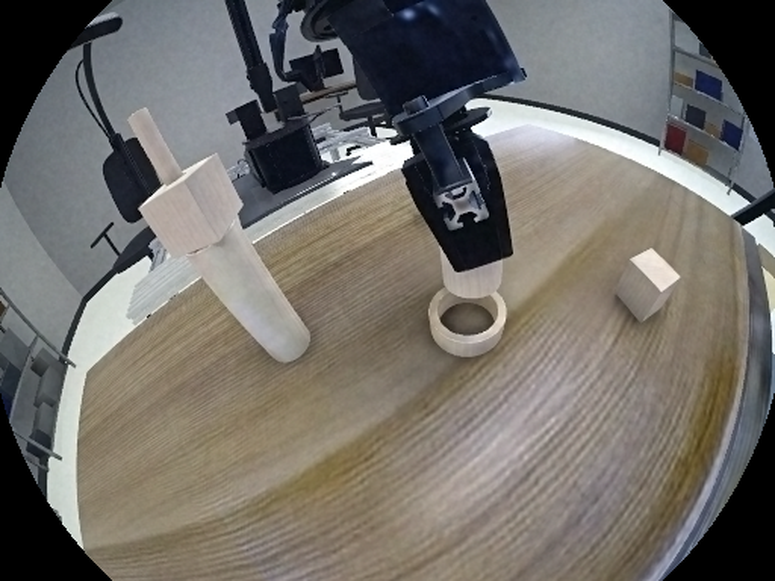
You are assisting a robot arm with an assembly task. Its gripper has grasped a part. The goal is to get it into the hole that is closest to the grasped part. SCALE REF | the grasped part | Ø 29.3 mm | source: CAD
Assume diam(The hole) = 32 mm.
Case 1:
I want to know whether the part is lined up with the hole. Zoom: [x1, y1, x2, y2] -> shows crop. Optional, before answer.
[380, 220, 540, 380]
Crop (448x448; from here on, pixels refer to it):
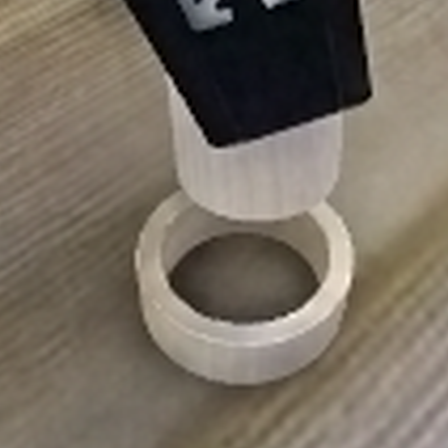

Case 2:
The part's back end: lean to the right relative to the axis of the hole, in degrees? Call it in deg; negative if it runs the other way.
-2

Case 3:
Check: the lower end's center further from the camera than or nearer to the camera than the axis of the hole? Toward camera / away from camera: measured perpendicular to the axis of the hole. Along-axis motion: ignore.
further

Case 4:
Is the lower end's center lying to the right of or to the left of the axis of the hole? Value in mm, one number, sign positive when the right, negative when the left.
1.9

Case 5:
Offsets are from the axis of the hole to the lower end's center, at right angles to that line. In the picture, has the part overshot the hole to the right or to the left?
It has overshot to the right.

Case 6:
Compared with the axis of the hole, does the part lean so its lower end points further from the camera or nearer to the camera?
nearer

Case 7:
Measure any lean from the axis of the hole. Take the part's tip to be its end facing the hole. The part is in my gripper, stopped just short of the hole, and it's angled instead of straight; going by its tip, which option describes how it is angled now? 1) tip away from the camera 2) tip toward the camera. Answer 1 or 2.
2

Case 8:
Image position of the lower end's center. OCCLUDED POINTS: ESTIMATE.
[258, 166]

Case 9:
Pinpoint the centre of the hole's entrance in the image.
[245, 250]

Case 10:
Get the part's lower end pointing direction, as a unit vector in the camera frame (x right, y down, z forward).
[0.20, 0.75, 0.63]

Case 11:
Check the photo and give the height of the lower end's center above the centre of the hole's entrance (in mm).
16.5

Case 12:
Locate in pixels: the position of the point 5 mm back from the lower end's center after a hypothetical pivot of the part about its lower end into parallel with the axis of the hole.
[258, 145]

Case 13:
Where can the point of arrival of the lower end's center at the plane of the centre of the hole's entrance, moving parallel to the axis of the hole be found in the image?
[255, 225]
